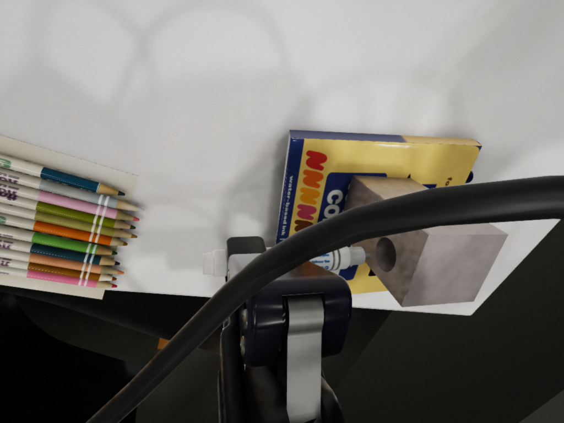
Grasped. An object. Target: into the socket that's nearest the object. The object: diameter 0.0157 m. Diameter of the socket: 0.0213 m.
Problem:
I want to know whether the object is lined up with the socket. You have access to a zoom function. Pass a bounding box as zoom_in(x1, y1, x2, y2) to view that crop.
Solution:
zoom_in(300, 190, 440, 330)
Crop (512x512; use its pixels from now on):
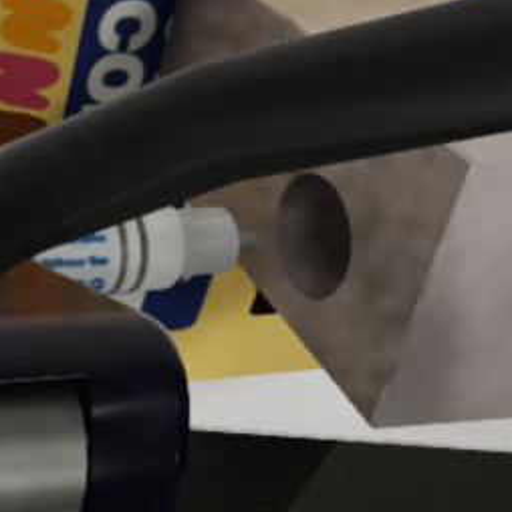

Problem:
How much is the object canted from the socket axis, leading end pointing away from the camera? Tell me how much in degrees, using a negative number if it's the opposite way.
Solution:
0

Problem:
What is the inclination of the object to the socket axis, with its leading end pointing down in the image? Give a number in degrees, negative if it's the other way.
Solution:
-2

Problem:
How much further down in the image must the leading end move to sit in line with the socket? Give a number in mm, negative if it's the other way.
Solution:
-0.2

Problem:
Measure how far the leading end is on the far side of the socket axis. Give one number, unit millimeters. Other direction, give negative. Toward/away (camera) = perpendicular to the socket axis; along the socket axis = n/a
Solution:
13.1

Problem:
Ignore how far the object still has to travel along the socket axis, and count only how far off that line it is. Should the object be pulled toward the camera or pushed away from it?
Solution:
pulled
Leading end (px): [260, 237]
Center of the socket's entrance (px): [311, 235]
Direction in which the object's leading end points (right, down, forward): [0.96, -0.01, 0.28]
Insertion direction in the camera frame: [0.96, 0.02, 0.27]
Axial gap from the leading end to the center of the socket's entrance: 1.6 mm
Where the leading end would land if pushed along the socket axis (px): [268, 237]
